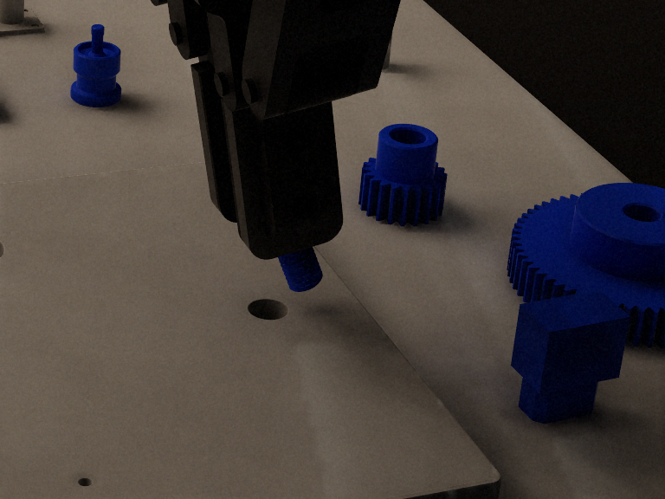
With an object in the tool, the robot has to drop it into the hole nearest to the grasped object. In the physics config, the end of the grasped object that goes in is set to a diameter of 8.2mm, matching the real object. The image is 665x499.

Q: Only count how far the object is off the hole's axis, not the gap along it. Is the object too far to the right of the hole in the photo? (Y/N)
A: Y
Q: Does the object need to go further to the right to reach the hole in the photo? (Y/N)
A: N
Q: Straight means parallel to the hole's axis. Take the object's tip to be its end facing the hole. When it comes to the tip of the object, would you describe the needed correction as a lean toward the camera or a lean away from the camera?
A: Toward
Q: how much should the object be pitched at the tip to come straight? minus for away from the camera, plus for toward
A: +7.9°
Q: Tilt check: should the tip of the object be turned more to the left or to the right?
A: left
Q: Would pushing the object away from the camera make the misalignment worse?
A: Yes
